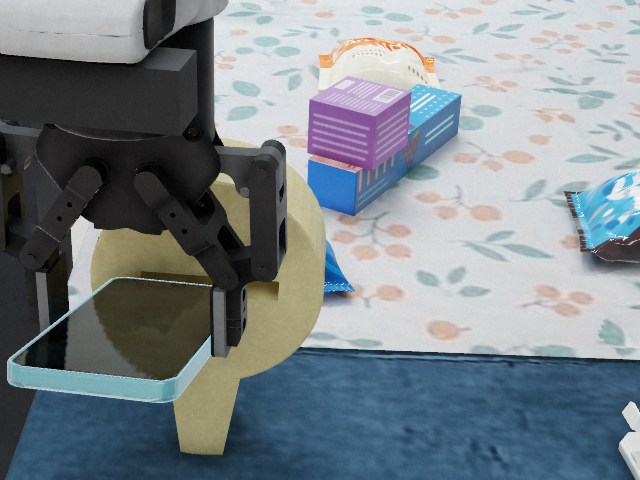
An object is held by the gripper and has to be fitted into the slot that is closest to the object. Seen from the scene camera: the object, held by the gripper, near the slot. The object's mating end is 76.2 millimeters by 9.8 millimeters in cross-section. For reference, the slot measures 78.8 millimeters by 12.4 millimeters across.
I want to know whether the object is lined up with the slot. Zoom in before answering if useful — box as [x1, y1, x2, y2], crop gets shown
[0, 90, 390, 480]
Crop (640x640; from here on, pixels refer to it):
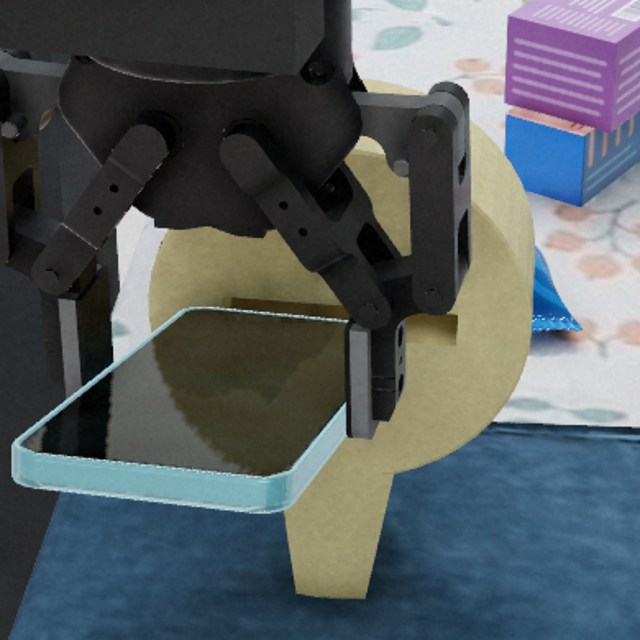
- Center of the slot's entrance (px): [339, 321]
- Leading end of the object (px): [297, 329]
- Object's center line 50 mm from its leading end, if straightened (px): [277, 412]
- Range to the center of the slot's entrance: 66.4 cm
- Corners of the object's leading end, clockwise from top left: [200, 305], [397, 324], [396, 353], [199, 333]
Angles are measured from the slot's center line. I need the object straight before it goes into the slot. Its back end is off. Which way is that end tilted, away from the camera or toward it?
Toward the camera.
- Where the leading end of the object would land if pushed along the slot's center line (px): [300, 319]
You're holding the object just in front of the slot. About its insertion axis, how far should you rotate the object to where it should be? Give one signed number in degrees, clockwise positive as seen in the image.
+2.2°
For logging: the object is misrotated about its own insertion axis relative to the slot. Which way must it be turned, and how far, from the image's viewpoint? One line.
clockwise 2.2 degrees
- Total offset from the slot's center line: 13.3 mm
